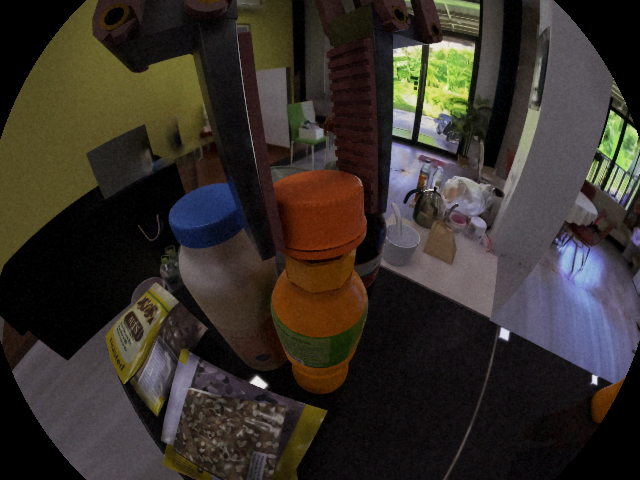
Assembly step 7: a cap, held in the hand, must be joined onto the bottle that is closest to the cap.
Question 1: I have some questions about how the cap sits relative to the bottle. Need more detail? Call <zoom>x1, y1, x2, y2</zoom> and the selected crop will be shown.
<zoom>240, 170, 410, 340</zoom>
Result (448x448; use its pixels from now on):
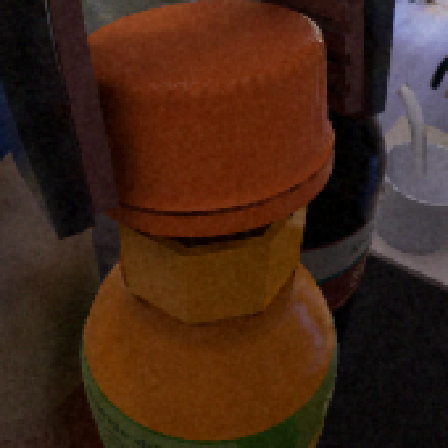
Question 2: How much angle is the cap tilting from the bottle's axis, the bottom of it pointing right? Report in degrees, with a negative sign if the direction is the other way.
5
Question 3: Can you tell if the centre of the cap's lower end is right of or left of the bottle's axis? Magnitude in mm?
0.2 mm right
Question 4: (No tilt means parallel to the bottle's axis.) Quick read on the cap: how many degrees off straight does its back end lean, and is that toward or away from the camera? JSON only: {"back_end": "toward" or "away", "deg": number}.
{"back_end": "away", "deg": 9}
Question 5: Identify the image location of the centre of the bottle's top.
(207, 182)
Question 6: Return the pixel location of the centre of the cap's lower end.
(208, 160)
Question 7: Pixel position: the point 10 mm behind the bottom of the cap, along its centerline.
(200, 90)
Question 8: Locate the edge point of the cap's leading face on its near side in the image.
(207, 236)
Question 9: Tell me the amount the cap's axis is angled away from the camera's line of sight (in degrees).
60
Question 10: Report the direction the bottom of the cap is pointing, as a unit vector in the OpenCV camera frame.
[0.10, 0.84, 0.54]
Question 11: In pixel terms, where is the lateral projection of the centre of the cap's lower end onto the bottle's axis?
(207, 161)
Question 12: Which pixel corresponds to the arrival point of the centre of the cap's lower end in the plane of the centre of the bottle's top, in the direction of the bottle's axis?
(208, 181)
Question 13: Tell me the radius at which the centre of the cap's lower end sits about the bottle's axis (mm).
0.3
